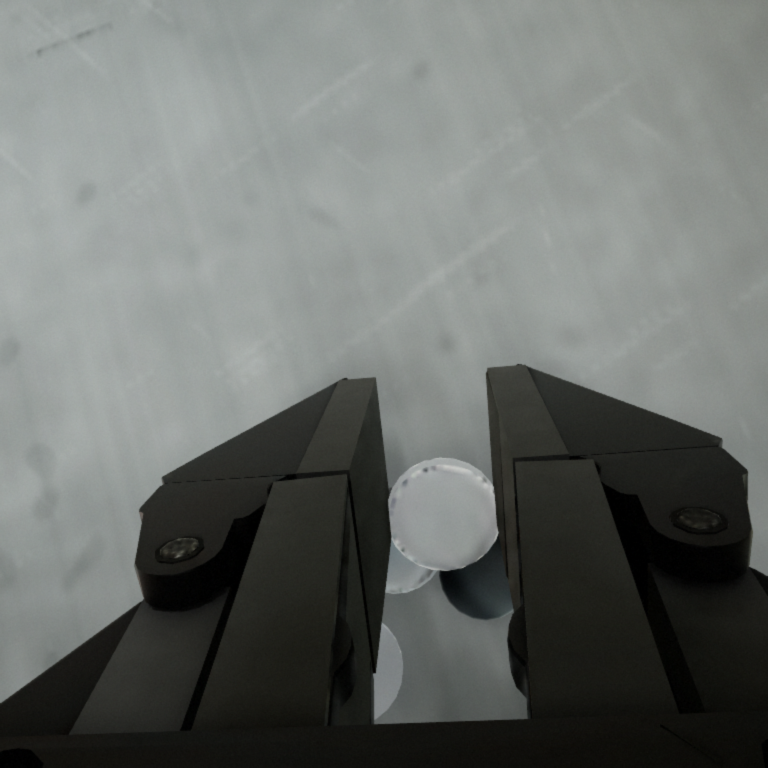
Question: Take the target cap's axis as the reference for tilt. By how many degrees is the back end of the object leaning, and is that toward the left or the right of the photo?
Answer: 6°, toward the right.
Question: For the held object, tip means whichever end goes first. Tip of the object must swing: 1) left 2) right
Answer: 2
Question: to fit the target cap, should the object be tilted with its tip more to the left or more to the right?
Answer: right
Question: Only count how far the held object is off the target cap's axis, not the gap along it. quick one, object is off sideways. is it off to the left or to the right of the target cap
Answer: to the right
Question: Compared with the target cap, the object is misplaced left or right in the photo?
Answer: Right
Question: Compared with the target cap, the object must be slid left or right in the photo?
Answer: Left
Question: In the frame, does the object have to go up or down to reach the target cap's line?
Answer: It has to go down in the frame.
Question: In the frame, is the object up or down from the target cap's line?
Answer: It's up from the line in the frame.
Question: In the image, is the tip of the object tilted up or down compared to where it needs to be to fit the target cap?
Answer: up
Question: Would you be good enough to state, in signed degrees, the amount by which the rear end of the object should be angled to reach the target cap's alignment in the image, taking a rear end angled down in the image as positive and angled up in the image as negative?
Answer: -19°
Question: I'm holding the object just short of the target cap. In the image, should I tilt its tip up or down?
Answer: Down
